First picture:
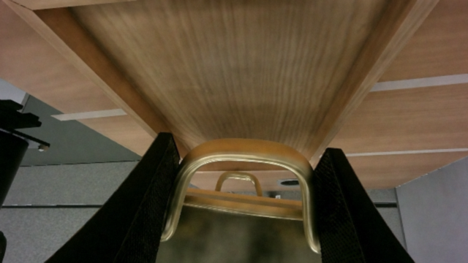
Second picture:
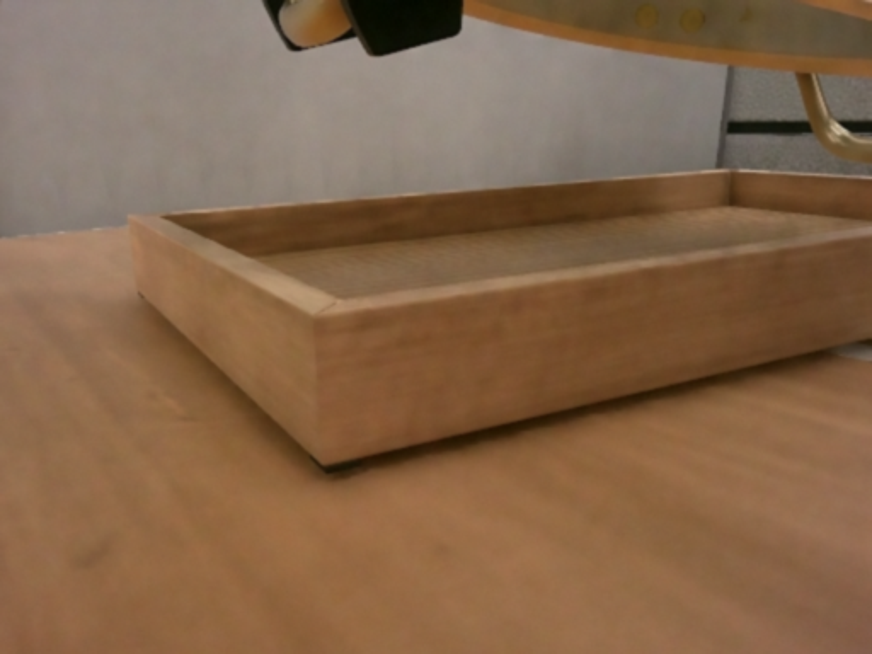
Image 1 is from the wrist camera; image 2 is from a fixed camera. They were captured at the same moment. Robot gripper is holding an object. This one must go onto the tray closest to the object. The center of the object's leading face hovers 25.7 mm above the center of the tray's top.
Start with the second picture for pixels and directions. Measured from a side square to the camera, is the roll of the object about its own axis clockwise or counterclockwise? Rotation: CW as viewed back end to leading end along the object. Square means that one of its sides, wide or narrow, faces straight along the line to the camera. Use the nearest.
counterclockwise
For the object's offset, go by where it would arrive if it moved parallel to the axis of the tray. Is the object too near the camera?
No
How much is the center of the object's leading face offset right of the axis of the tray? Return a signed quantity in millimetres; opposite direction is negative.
0.3
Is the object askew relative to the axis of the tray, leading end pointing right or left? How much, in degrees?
left, 12 deg
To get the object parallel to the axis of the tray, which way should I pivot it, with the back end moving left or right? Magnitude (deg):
left, 12 deg
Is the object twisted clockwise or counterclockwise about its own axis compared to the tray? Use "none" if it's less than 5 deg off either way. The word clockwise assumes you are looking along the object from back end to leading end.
clockwise
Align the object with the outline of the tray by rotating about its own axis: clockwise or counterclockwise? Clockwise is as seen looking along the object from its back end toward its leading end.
counterclockwise
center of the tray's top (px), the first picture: [241, 133]
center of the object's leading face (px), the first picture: [243, 163]
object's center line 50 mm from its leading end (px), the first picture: [236, 231]
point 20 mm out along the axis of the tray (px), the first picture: [241, 156]
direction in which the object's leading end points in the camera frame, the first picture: [0.11, -0.97, 0.23]
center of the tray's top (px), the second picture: [627, 204]
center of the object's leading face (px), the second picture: [631, 114]
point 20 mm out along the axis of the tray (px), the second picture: [630, 135]
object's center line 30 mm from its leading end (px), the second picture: [657, 6]
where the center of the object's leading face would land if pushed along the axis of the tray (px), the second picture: [629, 203]
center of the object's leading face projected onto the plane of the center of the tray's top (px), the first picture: [243, 134]
